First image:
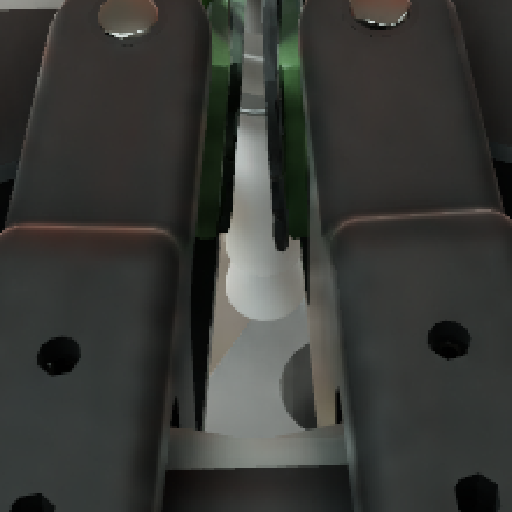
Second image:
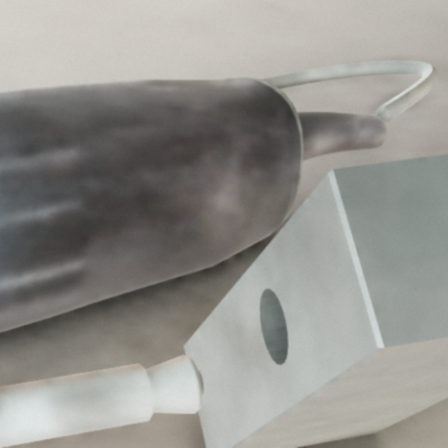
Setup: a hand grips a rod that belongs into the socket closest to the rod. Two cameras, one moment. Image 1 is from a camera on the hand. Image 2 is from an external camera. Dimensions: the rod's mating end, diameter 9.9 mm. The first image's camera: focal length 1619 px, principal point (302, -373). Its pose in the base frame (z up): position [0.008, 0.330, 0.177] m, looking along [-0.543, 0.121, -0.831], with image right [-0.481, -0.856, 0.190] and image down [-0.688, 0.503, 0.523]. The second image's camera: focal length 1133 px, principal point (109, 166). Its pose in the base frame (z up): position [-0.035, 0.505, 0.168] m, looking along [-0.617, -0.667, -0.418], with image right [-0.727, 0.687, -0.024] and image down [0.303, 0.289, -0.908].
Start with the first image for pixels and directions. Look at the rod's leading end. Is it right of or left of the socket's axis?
Left
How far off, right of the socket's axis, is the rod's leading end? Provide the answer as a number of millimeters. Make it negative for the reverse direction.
-8.5
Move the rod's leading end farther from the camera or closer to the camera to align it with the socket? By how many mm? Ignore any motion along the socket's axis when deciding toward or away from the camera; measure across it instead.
1.7 mm closer
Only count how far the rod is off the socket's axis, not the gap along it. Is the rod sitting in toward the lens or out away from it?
out
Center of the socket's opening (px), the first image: (333, 386)
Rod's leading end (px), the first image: (266, 294)
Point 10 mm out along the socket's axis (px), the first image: (334, 338)
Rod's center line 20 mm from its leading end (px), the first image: (264, 185)
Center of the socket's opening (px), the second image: (273, 326)
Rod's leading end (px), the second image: (199, 382)
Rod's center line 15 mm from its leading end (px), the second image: (114, 397)
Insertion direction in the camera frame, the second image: [0.97, -0.12, 0.21]
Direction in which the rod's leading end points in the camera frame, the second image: [0.97, -0.13, 0.21]
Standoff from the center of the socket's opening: 16.3 mm
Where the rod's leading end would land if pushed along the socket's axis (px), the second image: (289, 367)
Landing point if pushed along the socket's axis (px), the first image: (267, 373)
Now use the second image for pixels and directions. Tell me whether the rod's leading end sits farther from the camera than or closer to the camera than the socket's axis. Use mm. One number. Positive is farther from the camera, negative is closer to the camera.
-4.5
